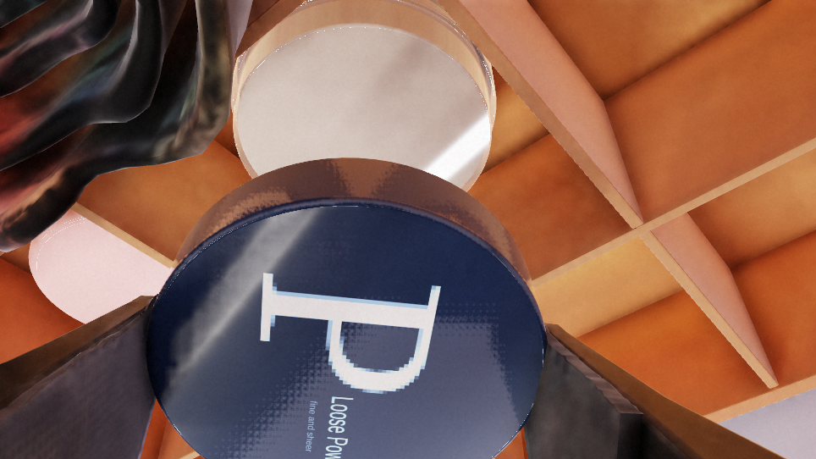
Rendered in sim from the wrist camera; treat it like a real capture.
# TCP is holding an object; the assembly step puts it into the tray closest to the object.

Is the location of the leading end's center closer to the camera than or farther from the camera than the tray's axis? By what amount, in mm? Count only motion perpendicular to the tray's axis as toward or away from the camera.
Closer, 0.3 mm
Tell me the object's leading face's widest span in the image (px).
366 px
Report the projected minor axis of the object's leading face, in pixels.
291 px
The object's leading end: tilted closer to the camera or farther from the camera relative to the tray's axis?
Farther
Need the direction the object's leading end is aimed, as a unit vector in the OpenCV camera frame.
[-0.05, -0.52, 0.85]
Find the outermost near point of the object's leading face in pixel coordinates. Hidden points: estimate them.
(361, 157)
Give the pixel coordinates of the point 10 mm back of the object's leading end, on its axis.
(351, 359)
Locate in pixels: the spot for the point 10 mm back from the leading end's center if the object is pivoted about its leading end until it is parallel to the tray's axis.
(352, 369)
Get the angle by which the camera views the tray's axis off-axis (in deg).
44°
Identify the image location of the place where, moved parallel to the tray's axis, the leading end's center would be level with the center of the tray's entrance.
(359, 214)
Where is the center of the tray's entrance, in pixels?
(362, 215)
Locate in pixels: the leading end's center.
(354, 322)
